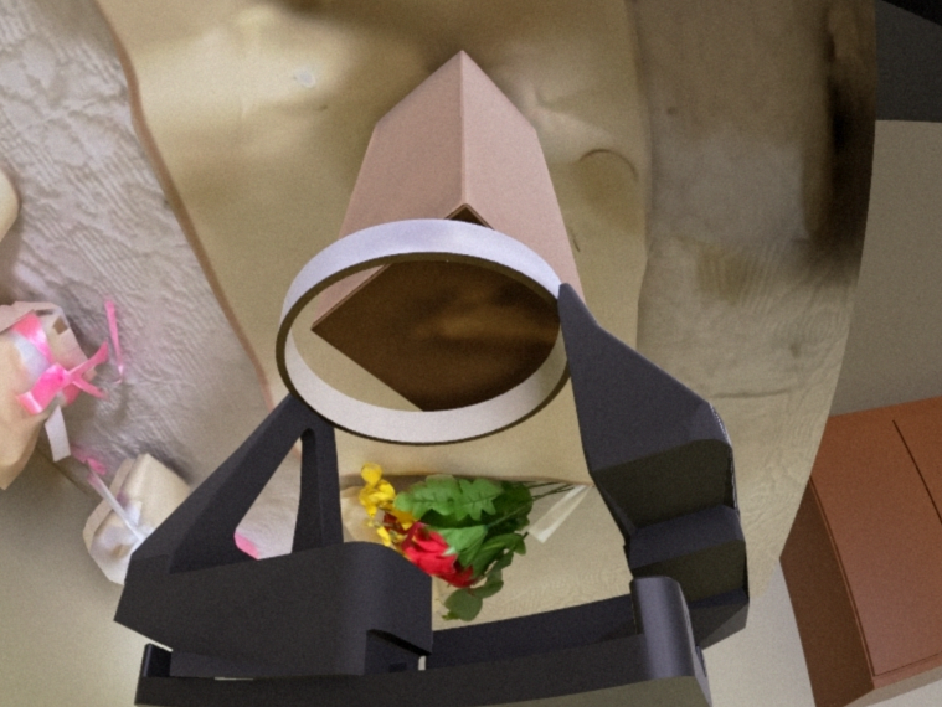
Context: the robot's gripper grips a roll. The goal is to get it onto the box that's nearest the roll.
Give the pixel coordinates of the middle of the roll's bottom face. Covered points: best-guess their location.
(425, 335)
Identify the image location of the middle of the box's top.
(453, 334)
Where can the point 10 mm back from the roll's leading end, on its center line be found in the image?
(426, 363)
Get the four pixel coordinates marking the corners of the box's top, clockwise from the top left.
(308, 330), (466, 205), (597, 341), (444, 427)
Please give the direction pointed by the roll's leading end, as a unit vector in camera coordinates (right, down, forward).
[-0.04, -0.80, 0.60]
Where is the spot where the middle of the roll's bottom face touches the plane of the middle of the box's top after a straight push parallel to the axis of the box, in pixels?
(427, 314)
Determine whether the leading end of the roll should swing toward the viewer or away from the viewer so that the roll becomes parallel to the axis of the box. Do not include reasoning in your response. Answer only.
away
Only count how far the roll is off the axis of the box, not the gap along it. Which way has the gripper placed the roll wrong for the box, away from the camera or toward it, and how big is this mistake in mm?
Toward the camera, 7.4 mm.
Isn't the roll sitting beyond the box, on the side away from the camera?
No
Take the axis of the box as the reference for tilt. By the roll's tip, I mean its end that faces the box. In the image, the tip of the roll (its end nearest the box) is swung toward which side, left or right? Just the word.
left
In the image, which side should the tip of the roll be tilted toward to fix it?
Right
